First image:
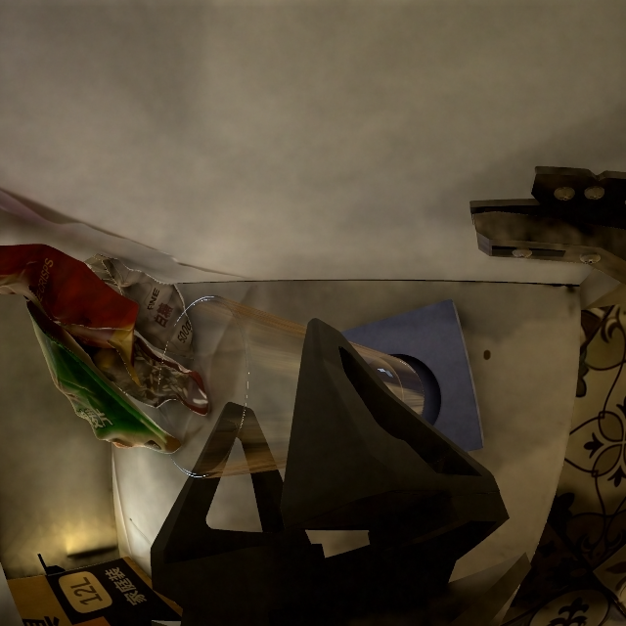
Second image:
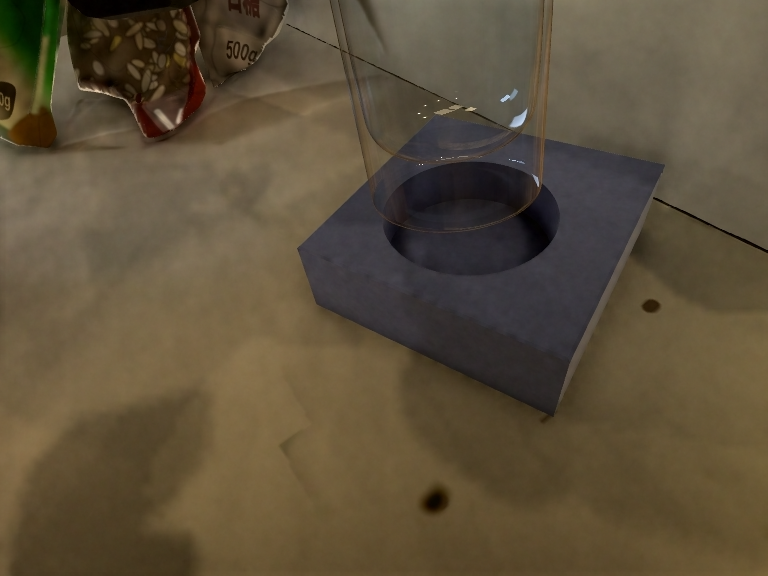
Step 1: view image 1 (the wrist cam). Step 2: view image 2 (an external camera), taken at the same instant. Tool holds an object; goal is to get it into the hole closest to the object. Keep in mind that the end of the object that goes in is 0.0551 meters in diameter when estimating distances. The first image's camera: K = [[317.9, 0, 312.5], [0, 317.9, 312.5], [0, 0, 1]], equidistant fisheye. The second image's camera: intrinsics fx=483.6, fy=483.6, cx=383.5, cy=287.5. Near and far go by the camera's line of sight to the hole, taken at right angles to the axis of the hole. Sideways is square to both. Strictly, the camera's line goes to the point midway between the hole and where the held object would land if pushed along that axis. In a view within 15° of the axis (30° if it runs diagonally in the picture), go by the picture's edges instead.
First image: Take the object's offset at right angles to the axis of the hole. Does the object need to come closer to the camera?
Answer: Yes.

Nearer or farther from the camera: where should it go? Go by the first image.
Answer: nearer

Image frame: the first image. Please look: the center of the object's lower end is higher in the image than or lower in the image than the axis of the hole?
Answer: Higher

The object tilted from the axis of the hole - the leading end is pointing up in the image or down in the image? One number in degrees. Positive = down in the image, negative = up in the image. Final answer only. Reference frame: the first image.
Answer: 8

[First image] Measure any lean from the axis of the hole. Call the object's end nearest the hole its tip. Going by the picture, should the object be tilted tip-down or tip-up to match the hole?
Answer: tip-up

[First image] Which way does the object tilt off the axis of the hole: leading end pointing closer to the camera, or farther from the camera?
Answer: Closer

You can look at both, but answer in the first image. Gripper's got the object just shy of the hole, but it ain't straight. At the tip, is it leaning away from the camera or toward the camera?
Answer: Toward
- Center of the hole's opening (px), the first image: (395, 400)
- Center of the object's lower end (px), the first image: (383, 400)
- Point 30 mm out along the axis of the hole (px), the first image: (379, 405)
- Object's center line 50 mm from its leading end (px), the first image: (335, 398)
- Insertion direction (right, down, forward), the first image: [0.51, 0.16, 0.84]
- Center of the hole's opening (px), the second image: (468, 211)
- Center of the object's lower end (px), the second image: (454, 191)
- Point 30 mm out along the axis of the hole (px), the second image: (469, 130)
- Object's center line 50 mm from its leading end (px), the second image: (441, 23)
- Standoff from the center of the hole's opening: 5.5 mm
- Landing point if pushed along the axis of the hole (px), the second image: (454, 204)
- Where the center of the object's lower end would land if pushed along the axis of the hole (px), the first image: (386, 399)

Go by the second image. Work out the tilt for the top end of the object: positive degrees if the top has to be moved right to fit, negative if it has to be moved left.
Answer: +4°
